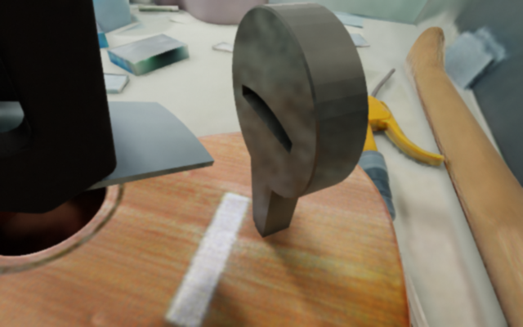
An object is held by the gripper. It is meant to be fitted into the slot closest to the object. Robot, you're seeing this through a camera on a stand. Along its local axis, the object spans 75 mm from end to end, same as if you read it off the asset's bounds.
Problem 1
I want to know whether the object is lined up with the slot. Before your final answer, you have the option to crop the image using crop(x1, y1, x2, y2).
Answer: crop(90, 0, 340, 250)
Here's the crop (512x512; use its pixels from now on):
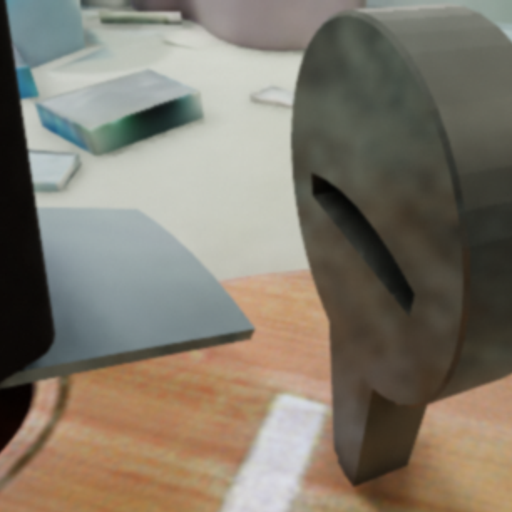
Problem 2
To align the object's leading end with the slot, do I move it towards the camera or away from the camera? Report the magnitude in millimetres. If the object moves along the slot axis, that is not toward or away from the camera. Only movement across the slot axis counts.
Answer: Towards, 0.6 mm
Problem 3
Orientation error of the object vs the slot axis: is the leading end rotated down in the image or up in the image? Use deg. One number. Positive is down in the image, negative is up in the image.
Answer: +7
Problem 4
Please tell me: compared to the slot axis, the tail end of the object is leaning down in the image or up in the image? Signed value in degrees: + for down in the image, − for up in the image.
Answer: -7
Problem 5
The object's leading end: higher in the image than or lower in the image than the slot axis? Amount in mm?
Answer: 0.0 mm
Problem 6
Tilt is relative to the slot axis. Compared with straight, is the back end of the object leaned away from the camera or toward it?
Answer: Toward the camera
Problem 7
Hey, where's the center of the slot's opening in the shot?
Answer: (355, 228)
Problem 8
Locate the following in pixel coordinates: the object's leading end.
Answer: (189, 263)
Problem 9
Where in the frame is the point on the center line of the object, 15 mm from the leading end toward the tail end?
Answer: (85, 271)
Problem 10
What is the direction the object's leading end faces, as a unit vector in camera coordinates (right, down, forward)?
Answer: [0.69, -0.16, 0.71]
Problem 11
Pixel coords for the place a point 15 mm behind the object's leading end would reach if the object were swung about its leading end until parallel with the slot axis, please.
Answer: (80, 286)
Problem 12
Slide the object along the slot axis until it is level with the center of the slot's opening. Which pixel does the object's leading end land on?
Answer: (354, 228)
